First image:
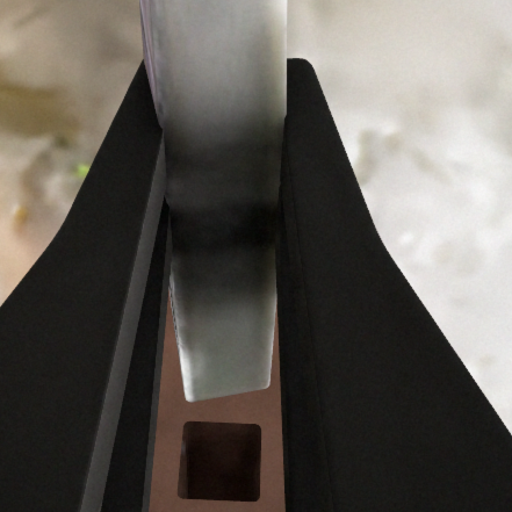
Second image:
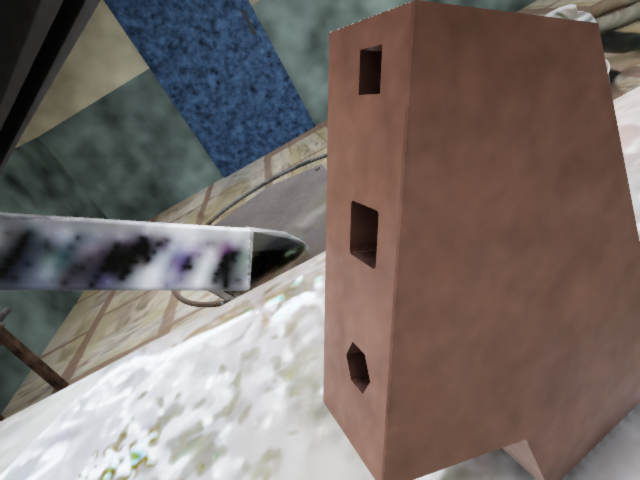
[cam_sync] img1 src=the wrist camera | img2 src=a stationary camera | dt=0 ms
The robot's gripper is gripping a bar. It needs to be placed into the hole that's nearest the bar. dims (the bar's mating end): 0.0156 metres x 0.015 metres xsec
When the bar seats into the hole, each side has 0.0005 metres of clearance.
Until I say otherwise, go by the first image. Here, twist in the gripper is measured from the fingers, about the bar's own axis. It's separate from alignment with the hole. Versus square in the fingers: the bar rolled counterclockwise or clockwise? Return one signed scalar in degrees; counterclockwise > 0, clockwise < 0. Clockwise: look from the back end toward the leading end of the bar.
12
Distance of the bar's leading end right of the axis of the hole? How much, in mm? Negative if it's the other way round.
0.1
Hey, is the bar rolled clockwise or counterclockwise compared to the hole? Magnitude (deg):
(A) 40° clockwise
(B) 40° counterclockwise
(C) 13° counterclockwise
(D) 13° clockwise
C
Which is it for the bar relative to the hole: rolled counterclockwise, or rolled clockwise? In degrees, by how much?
counterclockwise, 13°
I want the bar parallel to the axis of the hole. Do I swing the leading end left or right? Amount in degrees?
left, 1°
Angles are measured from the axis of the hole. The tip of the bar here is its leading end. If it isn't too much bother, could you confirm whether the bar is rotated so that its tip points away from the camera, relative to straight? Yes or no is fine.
Yes
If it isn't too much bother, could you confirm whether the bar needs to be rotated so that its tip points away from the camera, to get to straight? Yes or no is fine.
No
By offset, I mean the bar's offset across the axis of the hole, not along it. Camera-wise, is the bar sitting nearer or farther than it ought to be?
farther
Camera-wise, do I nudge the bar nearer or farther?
nearer
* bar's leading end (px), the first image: [220, 356]
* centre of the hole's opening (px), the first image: [220, 460]
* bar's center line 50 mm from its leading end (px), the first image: [215, 214]
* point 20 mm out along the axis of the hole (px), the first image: [220, 411]
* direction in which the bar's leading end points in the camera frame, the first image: [0.00, 0.53, 0.85]
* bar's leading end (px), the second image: [245, 257]
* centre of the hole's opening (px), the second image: [363, 233]
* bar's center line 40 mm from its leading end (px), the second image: [66, 252]
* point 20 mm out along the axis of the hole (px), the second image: [297, 240]
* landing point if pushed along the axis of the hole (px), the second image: [362, 244]
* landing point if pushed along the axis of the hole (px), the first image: [220, 446]
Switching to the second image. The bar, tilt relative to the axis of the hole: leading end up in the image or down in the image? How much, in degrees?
down, 8°
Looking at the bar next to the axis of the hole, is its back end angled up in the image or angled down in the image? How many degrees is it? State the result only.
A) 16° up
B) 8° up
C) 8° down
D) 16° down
B
